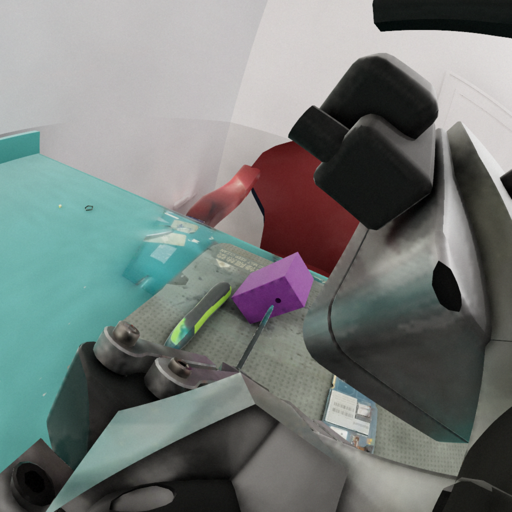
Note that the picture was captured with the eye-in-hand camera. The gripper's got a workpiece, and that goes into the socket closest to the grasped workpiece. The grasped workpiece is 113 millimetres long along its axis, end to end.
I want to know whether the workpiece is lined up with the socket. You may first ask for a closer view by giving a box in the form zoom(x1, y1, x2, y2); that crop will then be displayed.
zoom(220, 280, 320, 380)
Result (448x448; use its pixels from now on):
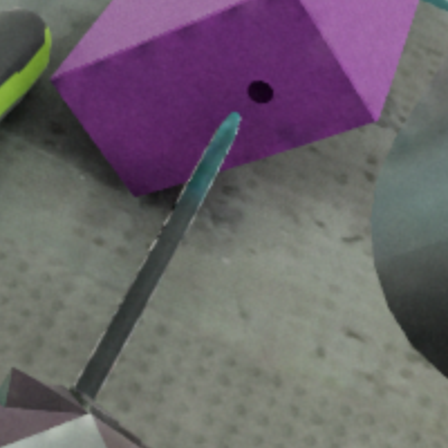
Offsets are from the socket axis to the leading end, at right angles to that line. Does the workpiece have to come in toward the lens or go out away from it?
in
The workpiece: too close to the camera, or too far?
Too far
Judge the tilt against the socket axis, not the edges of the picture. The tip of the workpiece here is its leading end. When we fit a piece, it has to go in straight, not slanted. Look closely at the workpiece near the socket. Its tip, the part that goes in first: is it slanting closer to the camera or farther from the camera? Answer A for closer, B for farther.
A
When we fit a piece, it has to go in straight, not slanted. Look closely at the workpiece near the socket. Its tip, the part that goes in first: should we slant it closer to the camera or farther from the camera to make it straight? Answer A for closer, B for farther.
B
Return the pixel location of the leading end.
(235, 116)
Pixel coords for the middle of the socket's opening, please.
(260, 92)
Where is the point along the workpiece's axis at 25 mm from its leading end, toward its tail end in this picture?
(178, 221)
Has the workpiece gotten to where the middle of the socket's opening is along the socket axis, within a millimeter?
No
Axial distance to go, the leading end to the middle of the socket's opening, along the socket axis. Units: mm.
6 mm
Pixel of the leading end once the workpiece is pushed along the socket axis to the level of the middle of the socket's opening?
(246, 95)
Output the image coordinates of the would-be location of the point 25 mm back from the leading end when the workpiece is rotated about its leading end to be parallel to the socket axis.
(186, 206)
